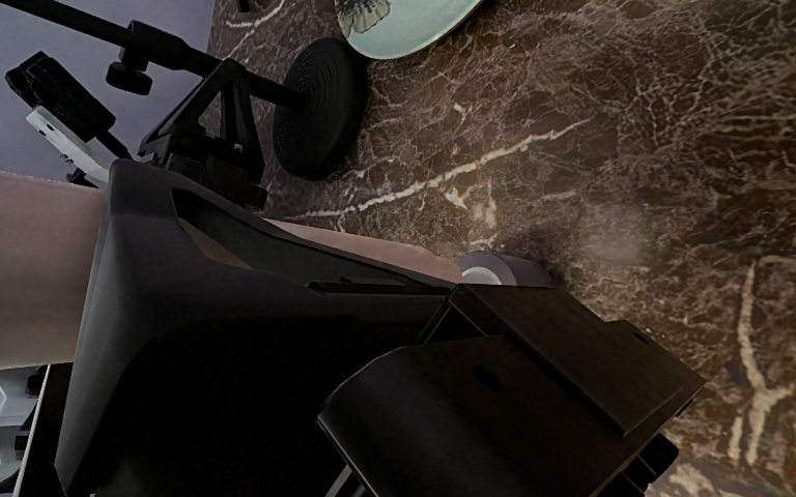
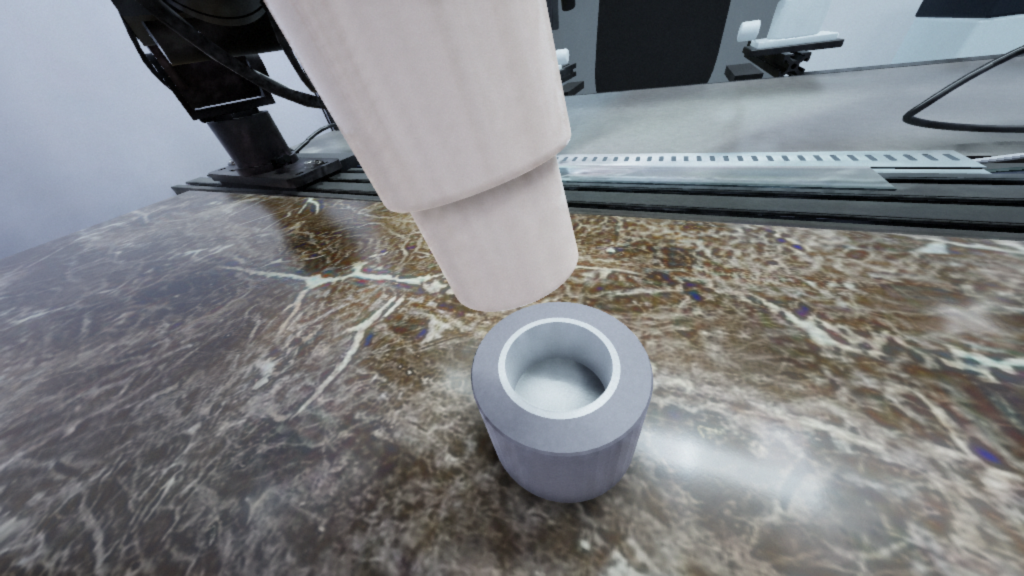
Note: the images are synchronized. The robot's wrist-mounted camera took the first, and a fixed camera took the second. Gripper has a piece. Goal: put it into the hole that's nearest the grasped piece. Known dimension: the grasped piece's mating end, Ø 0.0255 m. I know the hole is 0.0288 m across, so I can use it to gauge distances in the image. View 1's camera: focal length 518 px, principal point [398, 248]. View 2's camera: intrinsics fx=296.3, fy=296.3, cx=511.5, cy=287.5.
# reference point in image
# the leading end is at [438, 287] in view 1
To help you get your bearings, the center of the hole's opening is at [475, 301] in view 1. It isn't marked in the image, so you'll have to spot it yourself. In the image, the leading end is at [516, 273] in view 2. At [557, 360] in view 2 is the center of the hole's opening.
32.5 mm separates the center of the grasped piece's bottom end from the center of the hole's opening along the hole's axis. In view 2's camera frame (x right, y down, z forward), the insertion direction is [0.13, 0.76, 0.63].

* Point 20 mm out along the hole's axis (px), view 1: [447, 298]
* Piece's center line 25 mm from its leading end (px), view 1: [404, 286]
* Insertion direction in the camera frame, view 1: [0.73, 0.14, 0.67]
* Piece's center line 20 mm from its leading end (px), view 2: [478, 173]
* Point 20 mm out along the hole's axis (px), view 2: [554, 307]
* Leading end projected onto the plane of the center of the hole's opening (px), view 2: [531, 369]
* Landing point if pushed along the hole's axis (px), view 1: [487, 293]
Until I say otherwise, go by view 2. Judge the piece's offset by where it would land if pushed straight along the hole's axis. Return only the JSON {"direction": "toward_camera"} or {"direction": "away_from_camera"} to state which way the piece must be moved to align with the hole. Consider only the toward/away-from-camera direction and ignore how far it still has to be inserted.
{"direction": "away_from_camera"}
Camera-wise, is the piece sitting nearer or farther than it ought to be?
nearer
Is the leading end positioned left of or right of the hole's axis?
Left
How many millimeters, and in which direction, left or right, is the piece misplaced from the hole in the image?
7.2 mm, left
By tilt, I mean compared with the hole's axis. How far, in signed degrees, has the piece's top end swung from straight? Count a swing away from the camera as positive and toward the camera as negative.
+7°
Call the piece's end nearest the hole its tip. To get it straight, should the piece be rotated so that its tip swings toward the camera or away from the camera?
Away from the camera
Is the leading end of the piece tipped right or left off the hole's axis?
Right
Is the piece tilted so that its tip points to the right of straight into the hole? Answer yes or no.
yes
